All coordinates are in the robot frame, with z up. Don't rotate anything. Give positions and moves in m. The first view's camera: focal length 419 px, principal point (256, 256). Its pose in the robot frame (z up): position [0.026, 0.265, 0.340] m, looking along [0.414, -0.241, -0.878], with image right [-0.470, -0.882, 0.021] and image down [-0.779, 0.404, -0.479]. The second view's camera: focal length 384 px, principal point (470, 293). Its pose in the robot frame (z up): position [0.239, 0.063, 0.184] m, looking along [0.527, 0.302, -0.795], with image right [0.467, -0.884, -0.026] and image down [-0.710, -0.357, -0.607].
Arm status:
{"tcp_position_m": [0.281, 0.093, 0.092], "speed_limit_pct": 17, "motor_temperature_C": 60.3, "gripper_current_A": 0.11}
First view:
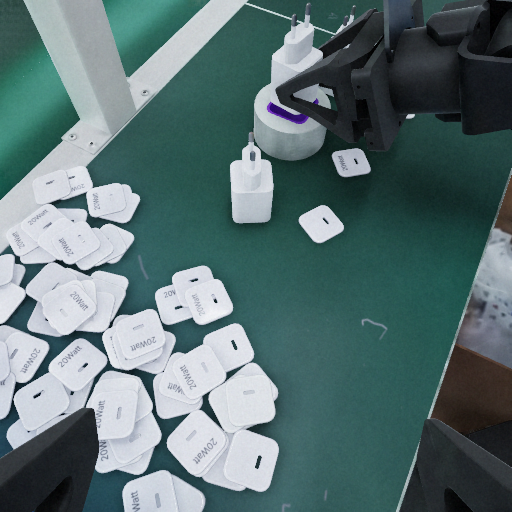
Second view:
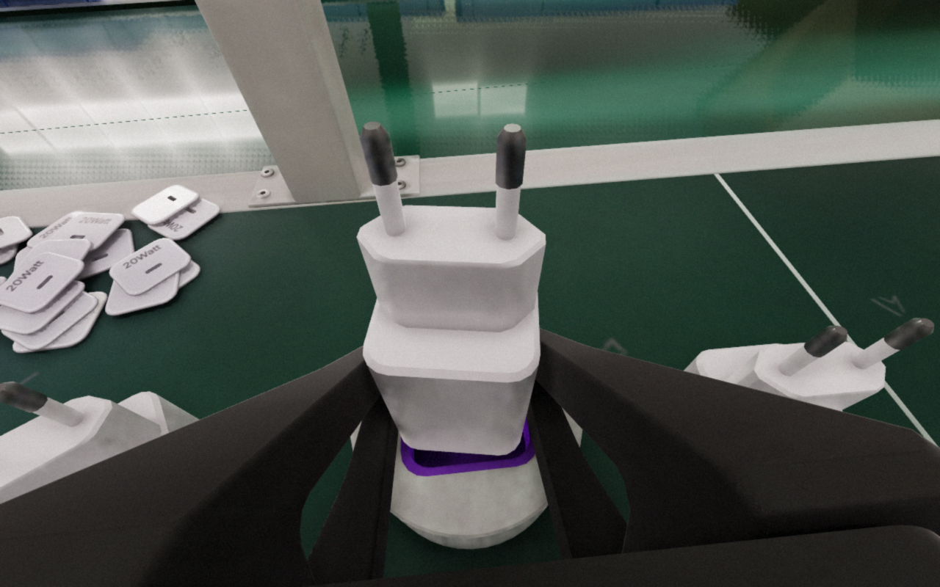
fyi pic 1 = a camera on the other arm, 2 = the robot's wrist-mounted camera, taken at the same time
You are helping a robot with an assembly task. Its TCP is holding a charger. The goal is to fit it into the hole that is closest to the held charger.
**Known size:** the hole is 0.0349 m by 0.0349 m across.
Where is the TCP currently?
[0.281, 0.093, 0.092]
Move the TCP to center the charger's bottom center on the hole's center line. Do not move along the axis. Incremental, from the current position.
[0.000, 0.000, 0.000]
